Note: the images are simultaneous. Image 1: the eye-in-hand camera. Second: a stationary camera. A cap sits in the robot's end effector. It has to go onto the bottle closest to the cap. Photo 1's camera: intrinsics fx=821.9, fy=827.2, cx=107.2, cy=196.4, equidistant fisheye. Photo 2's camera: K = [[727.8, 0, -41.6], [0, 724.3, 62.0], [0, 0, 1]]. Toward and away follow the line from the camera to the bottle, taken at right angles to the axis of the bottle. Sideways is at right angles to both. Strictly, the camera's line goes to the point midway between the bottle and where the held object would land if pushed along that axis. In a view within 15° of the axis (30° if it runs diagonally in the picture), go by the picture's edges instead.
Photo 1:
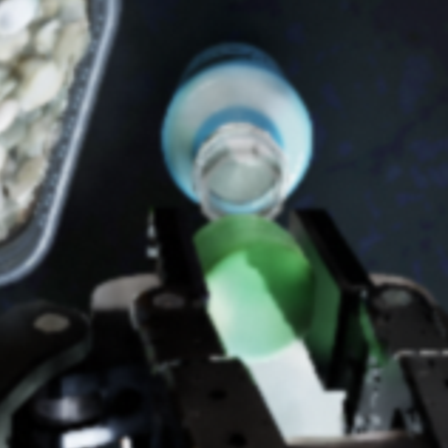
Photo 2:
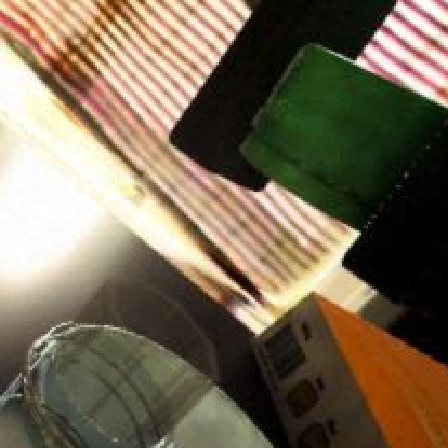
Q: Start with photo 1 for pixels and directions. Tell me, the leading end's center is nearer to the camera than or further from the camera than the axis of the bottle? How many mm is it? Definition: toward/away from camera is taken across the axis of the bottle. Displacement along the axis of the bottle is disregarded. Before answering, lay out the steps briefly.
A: Photo 1: leading end at [239, 270], bottle at [241, 195]
Photo 2: leading end at [321, 195], bottle at [162, 327]
Let g be the gap along the axis, d the offset away from photo 1's camera, and s the offset to the right in photo 1
s ≈ -1.6 mm
In photo 1 it looks 15.5 mm out along the axis: 0.26 g + 0.97 d + 0.02 s = 15.5
In photo 2 it looks 29.3 mm out along the axis: 0.89 g + 0.43 d + 0.13 s = 29.3
Solving: g = 29.2 mm, d = 8.2 mm
=> further, 8.2 mm

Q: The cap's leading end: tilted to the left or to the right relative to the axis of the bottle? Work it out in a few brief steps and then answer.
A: Leading end at [239, 270]
10 mm back along its center line: [248, 288]
If it were straight, that would be at [239, 288]
The difference has a component of 8.1 px to the right
At about 5.06 px/mm, that's 8.1 / 5.06 = 1.6 mm
Its back end leans asin(1.6 / 10) = 9° that way, so its leading end points to the left
=> left

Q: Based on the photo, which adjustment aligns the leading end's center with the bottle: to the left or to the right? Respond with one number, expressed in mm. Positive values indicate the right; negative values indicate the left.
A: 1.6
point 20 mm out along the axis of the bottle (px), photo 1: [243, 219]
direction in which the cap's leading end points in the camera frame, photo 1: [-0.03, -0.27, 0.96]
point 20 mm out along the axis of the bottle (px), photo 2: [247, 232]
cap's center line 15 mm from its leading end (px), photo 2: [379, 105]
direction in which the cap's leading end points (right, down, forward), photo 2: [-0.43, 0.87, 0.22]
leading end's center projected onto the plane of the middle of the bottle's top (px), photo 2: [196, 329]
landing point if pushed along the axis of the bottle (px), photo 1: [237, 228]

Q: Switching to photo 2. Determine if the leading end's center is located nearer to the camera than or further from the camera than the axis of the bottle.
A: further

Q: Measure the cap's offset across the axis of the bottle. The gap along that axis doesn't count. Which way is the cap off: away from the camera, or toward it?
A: away
